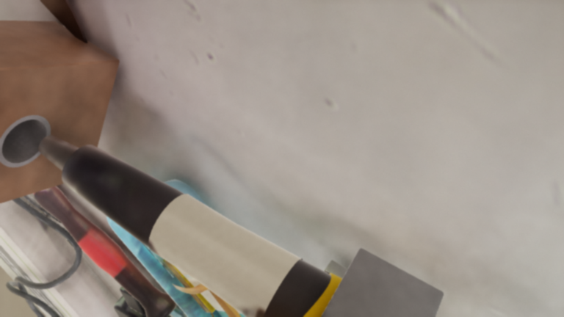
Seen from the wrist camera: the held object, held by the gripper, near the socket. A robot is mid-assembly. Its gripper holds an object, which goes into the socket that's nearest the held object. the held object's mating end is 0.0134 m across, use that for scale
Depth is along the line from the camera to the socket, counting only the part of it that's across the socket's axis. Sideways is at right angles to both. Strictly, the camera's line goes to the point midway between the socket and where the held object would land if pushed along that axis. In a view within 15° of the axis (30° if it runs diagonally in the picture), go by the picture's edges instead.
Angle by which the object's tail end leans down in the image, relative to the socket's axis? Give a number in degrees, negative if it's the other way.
-3

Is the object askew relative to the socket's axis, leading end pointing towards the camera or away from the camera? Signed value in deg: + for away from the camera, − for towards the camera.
-1

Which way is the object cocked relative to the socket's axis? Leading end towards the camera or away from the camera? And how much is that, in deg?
1° towards

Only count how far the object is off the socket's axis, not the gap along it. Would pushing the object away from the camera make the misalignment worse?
Yes

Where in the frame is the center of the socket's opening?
(25,141)

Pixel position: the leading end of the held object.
(47,144)

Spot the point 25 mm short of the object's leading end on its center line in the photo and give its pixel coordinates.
(113,186)

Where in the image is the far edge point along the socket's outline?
(38,151)

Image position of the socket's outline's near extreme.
(10,131)

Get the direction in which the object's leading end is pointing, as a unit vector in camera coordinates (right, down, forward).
[-0.84, -0.46, 0.27]
